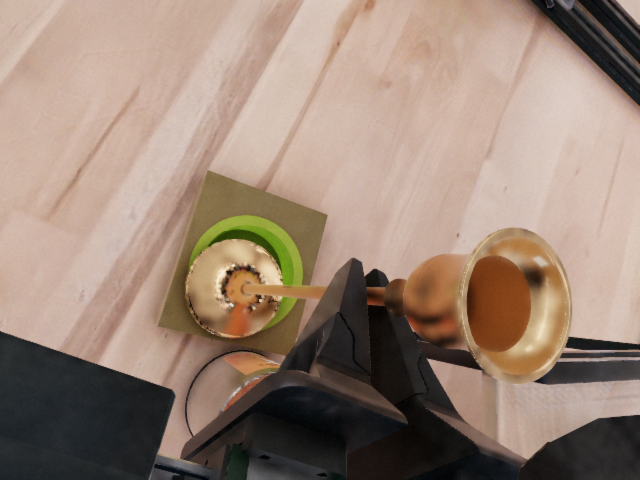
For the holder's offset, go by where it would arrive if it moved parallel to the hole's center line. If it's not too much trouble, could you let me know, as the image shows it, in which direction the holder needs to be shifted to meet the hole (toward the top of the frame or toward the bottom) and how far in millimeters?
Toward the top of the frame, 10 mm
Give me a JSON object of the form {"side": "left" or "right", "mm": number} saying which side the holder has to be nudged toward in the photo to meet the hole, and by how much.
{"side": "right", "mm": 10}
